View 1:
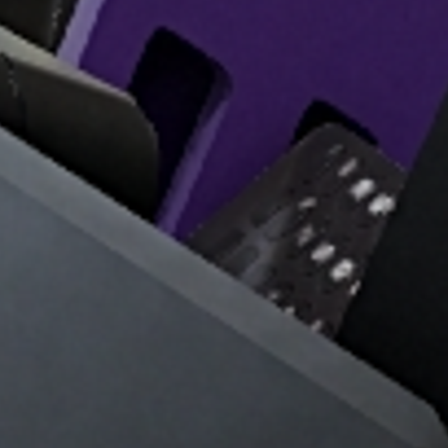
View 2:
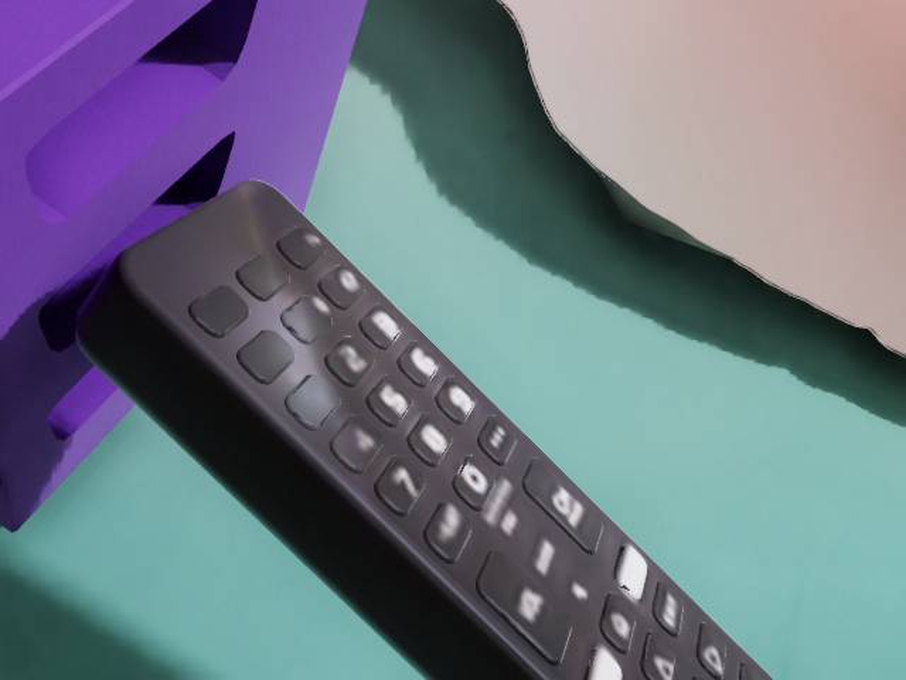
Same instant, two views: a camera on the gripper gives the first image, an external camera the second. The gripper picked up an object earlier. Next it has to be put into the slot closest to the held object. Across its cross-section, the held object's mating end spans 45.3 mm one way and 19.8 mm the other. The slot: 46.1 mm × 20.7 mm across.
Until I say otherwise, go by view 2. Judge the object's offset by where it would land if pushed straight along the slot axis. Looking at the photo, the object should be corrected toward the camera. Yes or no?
No
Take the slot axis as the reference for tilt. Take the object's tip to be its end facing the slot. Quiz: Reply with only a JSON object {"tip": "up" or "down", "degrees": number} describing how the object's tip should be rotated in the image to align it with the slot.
{"tip": "down", "degrees": 9}
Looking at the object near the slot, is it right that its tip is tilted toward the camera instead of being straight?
Yes
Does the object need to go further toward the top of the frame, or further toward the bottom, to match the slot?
Further toward the bottom
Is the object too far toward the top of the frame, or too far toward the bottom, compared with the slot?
Too far toward the top
